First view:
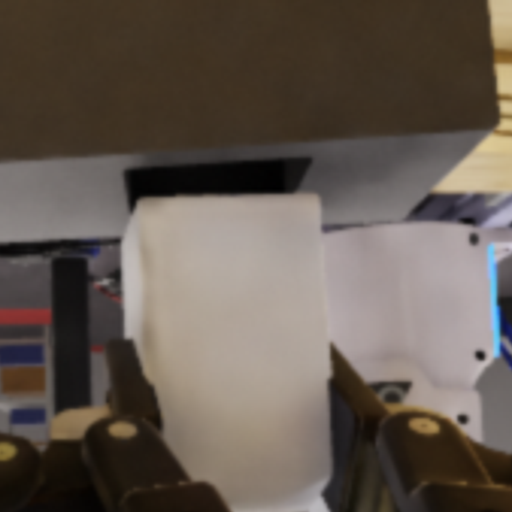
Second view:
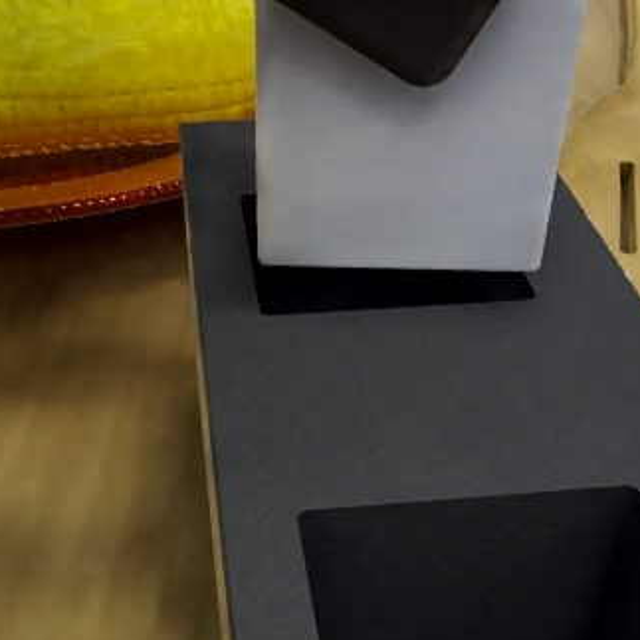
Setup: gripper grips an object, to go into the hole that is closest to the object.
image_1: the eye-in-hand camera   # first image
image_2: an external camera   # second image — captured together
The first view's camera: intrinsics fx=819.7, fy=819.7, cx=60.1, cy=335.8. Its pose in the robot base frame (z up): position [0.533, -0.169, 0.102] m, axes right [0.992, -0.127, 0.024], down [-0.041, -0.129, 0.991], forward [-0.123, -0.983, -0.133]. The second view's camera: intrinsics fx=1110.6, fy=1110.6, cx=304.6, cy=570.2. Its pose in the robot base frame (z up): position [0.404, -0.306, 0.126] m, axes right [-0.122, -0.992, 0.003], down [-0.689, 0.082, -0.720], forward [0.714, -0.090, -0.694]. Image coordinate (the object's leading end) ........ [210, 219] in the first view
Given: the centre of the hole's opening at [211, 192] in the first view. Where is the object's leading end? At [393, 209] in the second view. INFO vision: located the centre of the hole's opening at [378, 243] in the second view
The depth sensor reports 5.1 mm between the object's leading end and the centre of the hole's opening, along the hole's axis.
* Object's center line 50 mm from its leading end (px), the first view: [223, 465]
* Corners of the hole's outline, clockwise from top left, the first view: [122, 168], [314, 156], [286, 212], [130, 221]
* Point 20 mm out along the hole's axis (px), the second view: [386, 97]
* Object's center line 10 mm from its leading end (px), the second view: [399, 137]
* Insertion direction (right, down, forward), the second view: [0.00, 0.72, 0.69]
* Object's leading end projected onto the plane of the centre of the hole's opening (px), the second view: [391, 244]
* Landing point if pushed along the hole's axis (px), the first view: [209, 195]

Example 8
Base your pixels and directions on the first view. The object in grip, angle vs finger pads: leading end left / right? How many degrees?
Left, 1°

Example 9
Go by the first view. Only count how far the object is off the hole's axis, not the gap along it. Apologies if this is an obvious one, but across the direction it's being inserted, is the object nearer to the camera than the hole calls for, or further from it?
further

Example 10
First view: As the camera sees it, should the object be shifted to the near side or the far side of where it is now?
the near side

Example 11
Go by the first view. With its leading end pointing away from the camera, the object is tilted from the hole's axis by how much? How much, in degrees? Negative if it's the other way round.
-1

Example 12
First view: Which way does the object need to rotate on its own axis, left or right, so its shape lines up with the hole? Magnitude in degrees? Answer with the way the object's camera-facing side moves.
Left, 8°

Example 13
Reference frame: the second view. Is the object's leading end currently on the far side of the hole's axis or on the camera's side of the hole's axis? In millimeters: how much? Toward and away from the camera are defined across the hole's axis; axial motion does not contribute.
Camera's side, 0.1 mm
